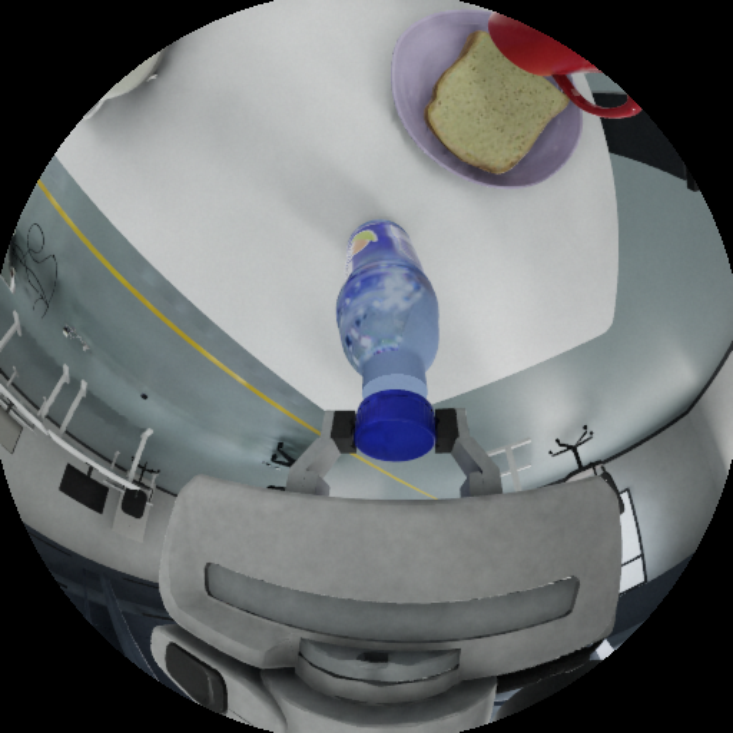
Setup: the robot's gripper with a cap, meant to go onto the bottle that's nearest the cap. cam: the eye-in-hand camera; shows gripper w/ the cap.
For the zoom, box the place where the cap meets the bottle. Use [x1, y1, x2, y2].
[330, 330, 480, 480]
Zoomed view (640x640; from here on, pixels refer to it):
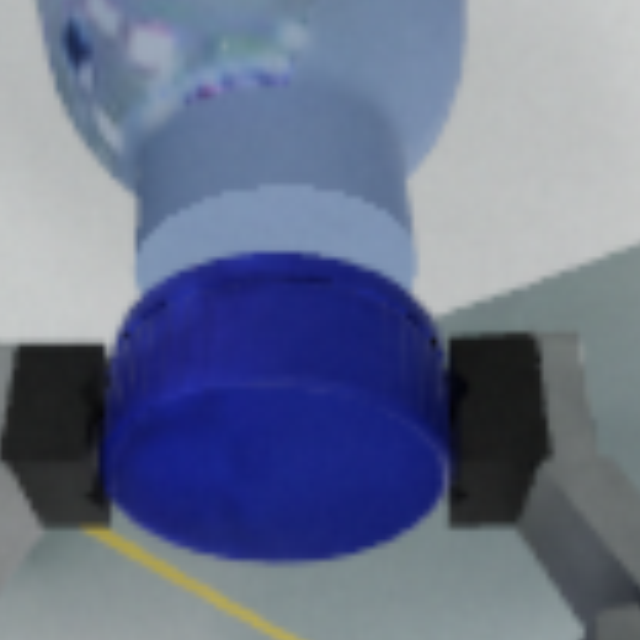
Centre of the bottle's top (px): [276, 277]
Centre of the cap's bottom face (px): [278, 363]
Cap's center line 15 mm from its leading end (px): [277, 467]
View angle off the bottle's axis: 54.3°
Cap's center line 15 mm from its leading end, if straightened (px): [286, 474]
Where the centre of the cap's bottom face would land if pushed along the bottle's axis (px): [274, 308]
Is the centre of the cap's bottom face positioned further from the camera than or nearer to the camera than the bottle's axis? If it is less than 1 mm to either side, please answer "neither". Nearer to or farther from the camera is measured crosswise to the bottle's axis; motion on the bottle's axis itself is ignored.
Further
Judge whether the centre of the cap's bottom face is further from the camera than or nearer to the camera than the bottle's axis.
Further
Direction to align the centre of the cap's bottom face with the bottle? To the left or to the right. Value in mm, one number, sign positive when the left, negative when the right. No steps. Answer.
-0.5
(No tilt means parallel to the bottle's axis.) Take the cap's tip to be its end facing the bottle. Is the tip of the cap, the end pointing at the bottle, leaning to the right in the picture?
Yes
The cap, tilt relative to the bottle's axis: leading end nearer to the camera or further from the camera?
Further
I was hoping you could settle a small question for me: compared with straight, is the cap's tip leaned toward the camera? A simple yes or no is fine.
No
